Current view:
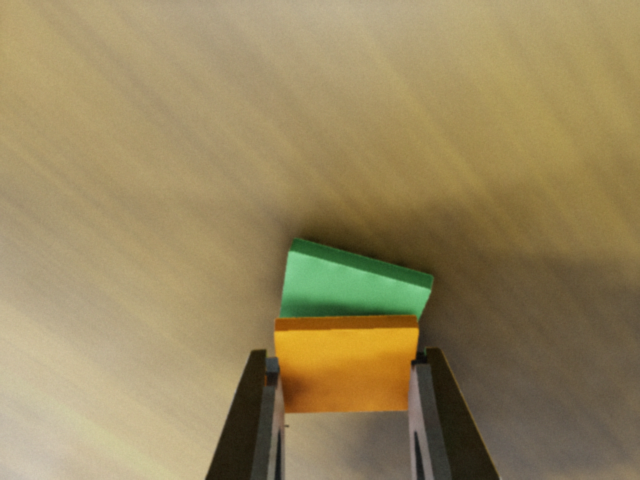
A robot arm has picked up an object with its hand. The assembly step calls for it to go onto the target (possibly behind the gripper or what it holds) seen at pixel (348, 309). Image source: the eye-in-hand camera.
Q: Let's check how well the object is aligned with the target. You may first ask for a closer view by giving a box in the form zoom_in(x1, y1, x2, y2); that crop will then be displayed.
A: zoom_in(230, 180, 520, 470)
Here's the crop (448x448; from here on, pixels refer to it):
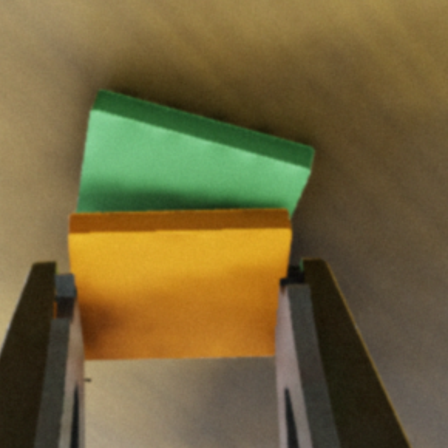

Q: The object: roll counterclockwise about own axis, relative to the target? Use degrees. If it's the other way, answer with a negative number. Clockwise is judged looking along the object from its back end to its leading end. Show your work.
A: Across its leading end, its midline runs from [73, 279] to [281, 274]
Matched to the target, that would run from [73, 270] to [278, 283]
So it's rolled about 8° counterclockwise
Answer: 8

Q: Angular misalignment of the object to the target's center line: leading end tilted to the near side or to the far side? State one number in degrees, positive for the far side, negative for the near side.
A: 10

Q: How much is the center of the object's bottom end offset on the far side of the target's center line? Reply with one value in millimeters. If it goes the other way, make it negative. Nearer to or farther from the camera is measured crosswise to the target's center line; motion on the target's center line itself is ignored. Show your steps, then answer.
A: Leading end at [177, 277], target at [183, 199]
Gap along the axis ≈ 5.6 mm
Pushed straight on, it lands at [187, 237]
Its miss has a component of 35.3 px to the far side
Scale that way ≈ 4.35 px/mm
Offset = 35.3 / 4.35 = 8.1 mm
Answer: 8.1

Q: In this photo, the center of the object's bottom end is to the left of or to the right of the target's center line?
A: Right

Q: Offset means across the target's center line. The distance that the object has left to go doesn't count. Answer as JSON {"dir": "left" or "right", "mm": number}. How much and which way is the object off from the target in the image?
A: {"dir": "right", "mm": 1.6}

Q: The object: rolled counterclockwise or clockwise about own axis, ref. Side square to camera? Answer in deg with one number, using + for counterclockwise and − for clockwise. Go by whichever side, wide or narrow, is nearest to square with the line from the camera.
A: -3

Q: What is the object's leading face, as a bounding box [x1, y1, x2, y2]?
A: [68, 207, 289, 339]

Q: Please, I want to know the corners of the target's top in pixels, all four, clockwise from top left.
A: [89, 109], [312, 171], [265, 277], [73, 223]

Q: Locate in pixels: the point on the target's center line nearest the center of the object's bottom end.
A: [172, 240]

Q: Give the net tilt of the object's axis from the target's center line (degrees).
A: 18°
